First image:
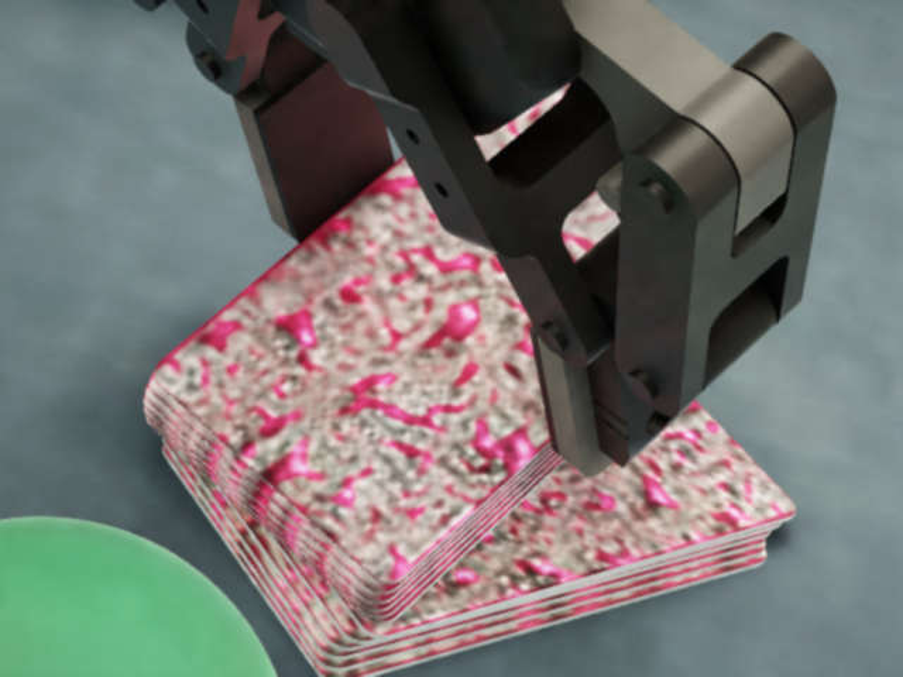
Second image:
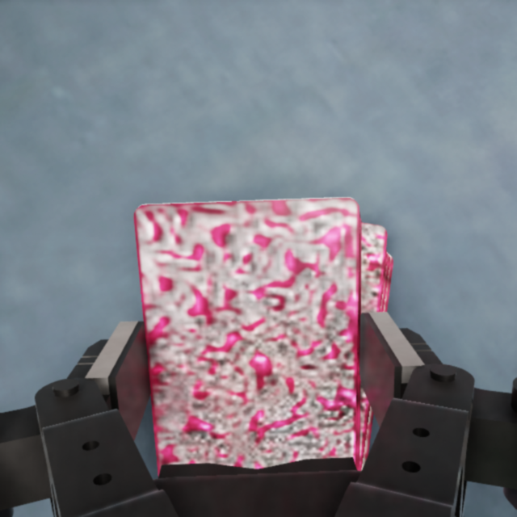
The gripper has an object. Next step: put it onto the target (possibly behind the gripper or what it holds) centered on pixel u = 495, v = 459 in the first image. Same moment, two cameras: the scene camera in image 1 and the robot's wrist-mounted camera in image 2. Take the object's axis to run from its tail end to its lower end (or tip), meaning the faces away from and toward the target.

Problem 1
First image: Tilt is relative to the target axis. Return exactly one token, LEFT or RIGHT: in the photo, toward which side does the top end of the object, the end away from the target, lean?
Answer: LEFT
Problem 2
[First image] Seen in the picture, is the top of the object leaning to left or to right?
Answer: left
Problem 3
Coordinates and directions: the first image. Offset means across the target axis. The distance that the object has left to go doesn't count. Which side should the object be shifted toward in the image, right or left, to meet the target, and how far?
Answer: Right, 12.1 mm
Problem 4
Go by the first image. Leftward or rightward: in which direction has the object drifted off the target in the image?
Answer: Leftward
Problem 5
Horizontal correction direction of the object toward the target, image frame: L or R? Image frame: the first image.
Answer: R
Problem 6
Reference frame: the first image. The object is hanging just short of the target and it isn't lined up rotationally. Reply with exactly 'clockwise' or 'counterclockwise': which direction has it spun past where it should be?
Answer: counterclockwise
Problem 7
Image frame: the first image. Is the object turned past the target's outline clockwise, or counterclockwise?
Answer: counterclockwise
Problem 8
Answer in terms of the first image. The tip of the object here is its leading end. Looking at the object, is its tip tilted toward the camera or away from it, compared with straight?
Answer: away
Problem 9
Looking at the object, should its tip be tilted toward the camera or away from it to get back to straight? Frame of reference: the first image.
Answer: toward
